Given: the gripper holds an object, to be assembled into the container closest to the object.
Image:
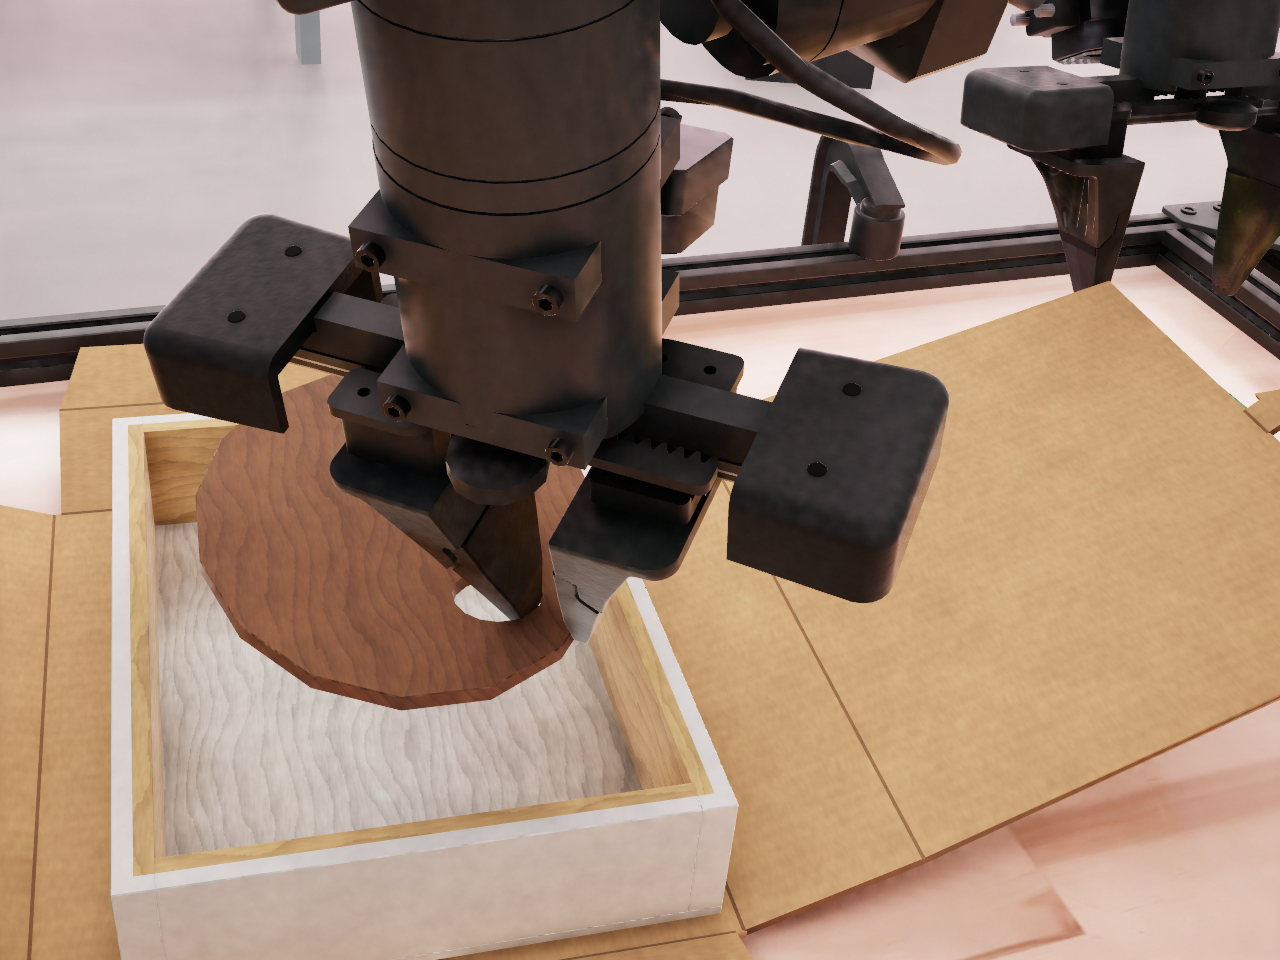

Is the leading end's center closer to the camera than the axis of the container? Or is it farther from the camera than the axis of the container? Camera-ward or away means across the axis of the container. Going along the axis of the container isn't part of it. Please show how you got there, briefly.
Leading end at (400, 521), container at (384, 585)
Gap along the axis ≈ 20.8 mm
Pushed straight in, it lands at (401, 578)
Its miss has a component of 7.6 px farther from the camera
Scale that way ≈ 2.09 px/mm
Offset = 7.6 / 2.09 = 3.6 mm
Answer: farther
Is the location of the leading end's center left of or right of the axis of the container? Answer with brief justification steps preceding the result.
Leading end at (400, 521), container at (384, 585)
Gap along the axis ≈ 20.8 mm
Pushed straight in, it lands at (401, 578)
Its miss has a component of 17.1 px right
Scale that way ≈ 3.4 px/mm
Offset = 17.1 / 3.4 = 5.0 mm
Answer: right
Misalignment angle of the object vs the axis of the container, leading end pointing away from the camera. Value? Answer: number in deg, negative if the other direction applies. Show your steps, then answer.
If it were straight, the object would be seen about 54° from end-on
It's seen about 55° from end-on
Its upper end leans 55 - 54 = 1° farther from the camera, so its leading end points closer to the camera
Answer: -1
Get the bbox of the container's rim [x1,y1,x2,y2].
[142, 402, 692, 859]
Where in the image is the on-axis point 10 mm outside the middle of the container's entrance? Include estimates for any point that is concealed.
(383, 559)
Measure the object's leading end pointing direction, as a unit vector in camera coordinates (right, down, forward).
[-0.08, 0.83, 0.55]
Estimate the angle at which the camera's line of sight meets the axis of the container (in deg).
51
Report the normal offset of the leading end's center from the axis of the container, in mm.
6.2
